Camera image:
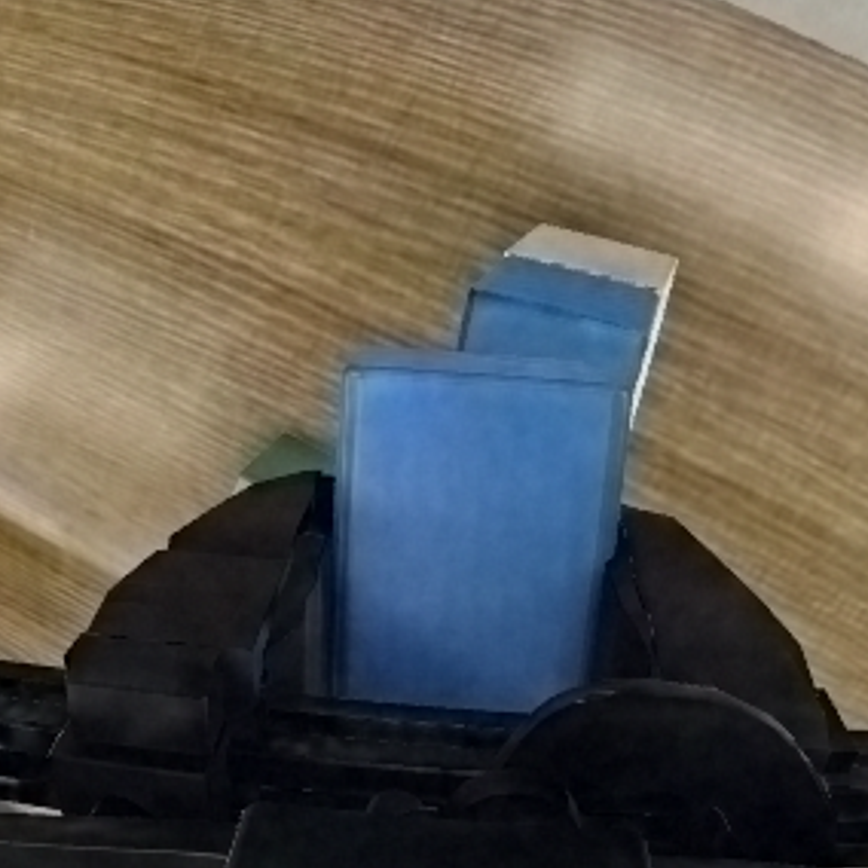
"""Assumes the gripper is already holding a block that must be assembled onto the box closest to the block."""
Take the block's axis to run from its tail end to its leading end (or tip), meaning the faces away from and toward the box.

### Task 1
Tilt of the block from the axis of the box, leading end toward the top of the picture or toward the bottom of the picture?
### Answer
down
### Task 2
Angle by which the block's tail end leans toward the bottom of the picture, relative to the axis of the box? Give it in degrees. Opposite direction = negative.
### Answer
-12
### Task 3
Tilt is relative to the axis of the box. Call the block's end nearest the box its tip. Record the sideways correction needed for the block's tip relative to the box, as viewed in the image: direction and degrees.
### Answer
Right, 17°
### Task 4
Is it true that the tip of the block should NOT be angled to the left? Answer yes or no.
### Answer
yes
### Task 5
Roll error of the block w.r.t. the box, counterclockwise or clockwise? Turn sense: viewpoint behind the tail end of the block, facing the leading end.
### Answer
counterclockwise
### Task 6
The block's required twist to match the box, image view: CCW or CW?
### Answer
CW
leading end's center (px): (456,572)
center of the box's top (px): (514,479)
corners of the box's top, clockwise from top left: (466,280), (651,336), (553,652), (400,597)
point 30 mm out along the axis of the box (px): (459,567)
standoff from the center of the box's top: 31.2 mm
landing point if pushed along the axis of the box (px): (513,481)
